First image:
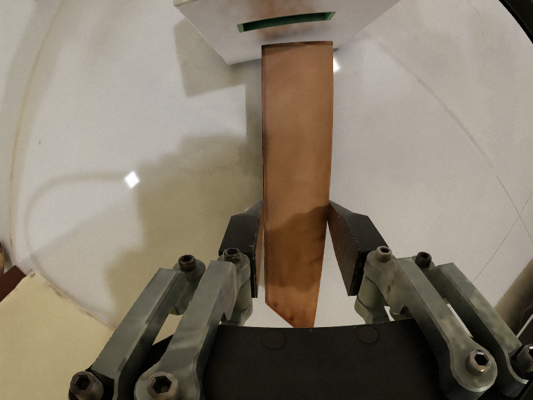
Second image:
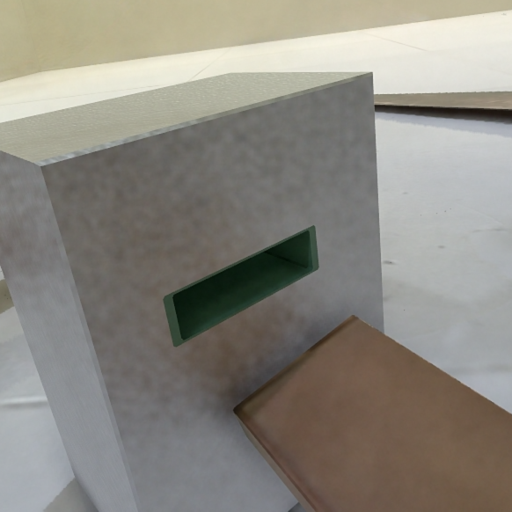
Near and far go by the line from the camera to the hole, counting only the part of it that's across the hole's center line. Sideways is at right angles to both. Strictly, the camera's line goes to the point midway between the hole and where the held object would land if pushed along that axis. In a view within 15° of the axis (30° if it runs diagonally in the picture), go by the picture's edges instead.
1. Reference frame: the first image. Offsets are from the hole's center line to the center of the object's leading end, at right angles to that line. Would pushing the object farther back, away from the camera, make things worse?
Yes
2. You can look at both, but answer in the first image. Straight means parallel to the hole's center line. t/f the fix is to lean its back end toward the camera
false
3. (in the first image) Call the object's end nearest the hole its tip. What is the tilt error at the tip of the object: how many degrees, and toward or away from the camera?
2° away from the camera
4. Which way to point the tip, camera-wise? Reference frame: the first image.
Toward the camera.
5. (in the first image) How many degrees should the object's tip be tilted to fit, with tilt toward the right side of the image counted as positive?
-10°
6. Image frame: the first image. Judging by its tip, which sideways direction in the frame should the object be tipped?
Left
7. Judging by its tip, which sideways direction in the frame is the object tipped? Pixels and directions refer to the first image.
Right
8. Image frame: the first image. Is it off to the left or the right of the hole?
right
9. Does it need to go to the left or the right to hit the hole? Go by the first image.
left
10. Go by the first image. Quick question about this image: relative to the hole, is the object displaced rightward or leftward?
It's displaced rightward.
